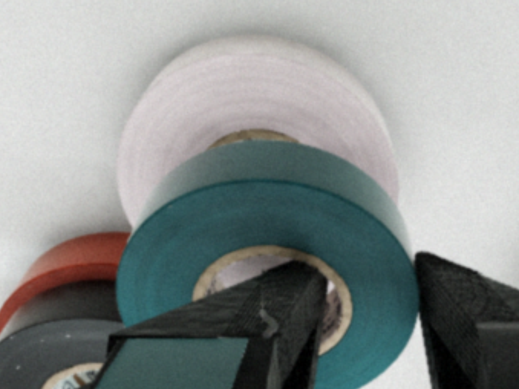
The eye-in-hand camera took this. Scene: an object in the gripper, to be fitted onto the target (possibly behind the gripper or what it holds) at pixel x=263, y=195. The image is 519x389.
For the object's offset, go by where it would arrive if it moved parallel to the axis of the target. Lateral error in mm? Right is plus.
6.5 mm

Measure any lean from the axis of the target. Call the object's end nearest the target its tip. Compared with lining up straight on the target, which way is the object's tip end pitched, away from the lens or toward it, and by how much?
Toward the lens, 4°

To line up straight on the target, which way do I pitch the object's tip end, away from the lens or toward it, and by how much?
Away from the lens, 4°

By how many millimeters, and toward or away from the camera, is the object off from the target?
8.9 mm away from the camera.
